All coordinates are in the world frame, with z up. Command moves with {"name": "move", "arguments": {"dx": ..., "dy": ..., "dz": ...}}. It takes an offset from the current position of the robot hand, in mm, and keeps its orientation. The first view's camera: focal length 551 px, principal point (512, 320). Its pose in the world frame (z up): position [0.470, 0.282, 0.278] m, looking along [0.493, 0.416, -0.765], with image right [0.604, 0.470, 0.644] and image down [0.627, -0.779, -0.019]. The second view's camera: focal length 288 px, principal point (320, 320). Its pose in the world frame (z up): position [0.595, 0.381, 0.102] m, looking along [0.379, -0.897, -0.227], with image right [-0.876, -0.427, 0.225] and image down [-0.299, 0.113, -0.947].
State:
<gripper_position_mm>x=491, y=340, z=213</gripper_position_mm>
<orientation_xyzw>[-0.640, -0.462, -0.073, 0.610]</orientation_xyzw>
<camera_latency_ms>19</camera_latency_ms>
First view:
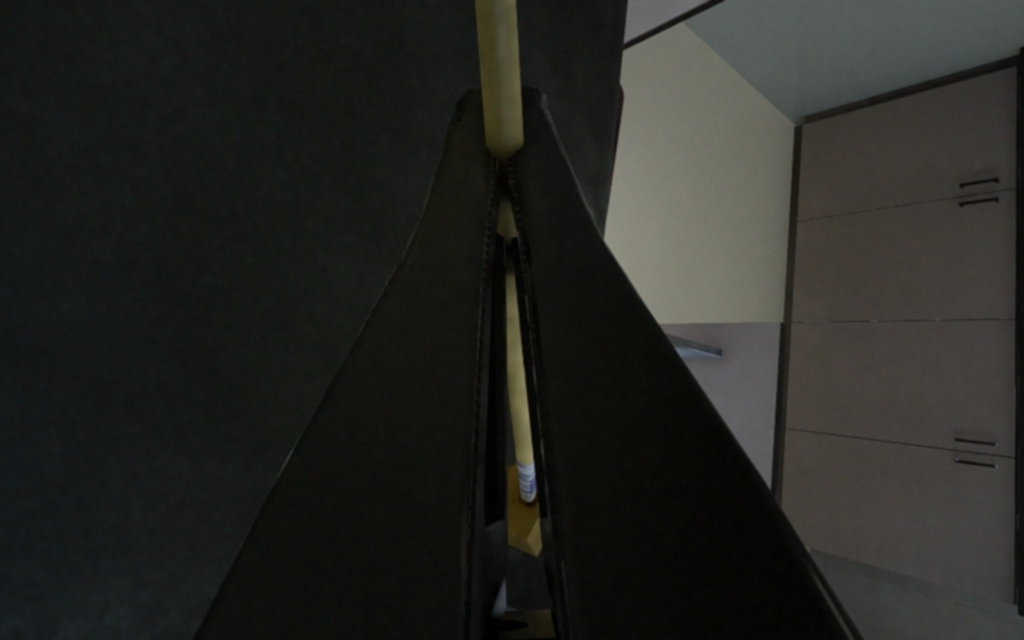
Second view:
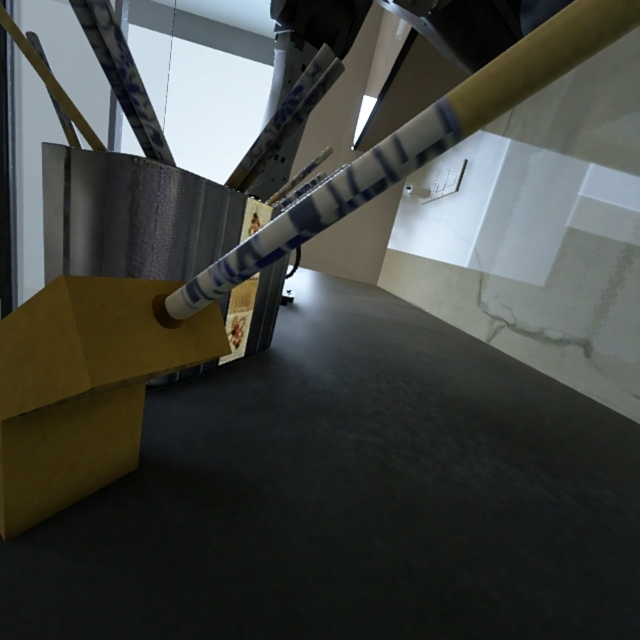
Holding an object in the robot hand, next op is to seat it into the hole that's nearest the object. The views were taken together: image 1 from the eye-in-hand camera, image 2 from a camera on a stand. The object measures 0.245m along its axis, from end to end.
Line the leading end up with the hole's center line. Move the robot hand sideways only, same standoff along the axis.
{"name": "move", "arguments": {"dx": 0, "dy": 0, "dz": 0}}
